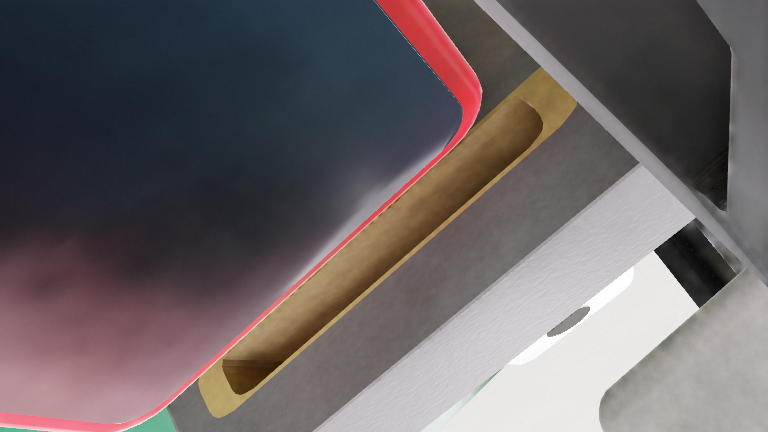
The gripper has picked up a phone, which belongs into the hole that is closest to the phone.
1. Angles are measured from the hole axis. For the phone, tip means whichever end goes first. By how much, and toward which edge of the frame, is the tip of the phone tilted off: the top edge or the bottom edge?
8° toward the bottom edge
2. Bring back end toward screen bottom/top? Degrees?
Toward screen bottom, 8°
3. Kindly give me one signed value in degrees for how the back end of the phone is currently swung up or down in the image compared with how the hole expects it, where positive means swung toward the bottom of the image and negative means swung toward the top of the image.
-8°
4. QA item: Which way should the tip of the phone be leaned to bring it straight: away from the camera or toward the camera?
The tip should be leaned 7° toward the camera.
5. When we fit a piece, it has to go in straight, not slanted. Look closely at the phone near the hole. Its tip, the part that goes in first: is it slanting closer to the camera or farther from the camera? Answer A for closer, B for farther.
B
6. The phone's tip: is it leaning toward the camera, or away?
away
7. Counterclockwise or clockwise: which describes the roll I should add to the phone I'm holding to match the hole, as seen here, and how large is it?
Clockwise, 6°.
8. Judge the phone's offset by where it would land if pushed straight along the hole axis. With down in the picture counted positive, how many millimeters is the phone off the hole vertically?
4 mm
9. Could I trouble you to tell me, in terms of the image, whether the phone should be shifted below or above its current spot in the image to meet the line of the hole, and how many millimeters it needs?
Above, 4 mm
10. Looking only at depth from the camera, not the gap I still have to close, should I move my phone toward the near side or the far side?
Toward the far side.
